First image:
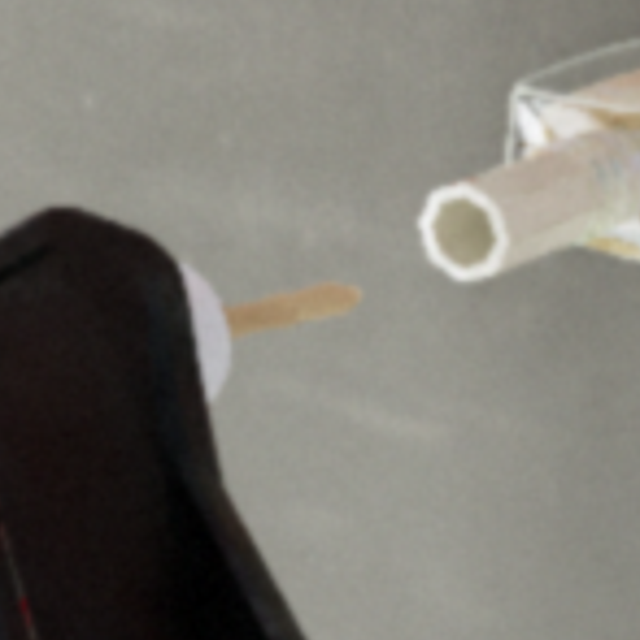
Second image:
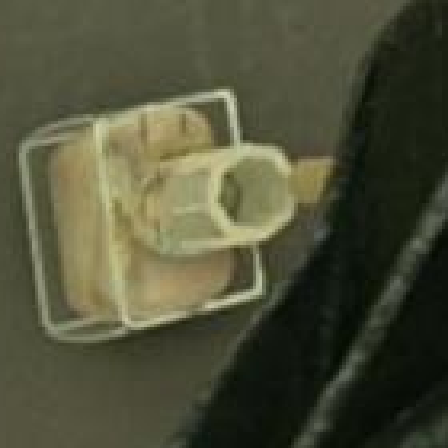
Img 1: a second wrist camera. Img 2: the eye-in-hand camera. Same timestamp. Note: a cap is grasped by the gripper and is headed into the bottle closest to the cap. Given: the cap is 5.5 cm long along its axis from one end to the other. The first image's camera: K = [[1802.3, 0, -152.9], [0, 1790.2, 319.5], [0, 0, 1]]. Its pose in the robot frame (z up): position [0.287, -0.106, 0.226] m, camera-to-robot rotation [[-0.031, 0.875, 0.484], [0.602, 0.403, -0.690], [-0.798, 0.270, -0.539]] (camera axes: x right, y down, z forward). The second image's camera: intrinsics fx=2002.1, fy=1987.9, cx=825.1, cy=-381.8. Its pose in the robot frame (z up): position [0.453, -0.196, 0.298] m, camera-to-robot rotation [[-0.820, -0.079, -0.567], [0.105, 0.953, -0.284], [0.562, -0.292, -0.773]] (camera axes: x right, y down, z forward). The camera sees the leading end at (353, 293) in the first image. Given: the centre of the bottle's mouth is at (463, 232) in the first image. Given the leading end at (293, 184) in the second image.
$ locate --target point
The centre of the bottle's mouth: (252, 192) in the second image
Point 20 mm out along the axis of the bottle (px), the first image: (344, 280)
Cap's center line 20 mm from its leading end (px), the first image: (221, 324)
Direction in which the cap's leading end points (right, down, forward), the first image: [0.80, -0.16, 0.58]
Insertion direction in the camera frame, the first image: [0.80, -0.27, 0.54]
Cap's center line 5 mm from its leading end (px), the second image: (315, 179)
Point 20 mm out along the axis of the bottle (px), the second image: (316, 179)
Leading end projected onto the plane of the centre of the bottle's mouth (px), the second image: (235, 196)
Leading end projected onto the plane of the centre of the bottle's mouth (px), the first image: (461, 250)
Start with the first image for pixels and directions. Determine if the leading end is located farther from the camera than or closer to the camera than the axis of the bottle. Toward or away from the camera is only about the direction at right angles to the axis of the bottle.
Farther
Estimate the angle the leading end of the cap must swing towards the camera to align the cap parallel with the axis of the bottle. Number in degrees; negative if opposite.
3.4
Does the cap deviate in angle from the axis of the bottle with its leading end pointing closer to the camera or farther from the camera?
Farther
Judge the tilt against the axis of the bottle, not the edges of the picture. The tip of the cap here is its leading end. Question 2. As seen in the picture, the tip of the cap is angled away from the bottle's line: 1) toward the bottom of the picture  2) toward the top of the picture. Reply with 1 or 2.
1
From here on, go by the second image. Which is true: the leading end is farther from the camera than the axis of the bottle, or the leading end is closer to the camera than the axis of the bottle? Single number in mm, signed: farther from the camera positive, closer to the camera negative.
-2.0
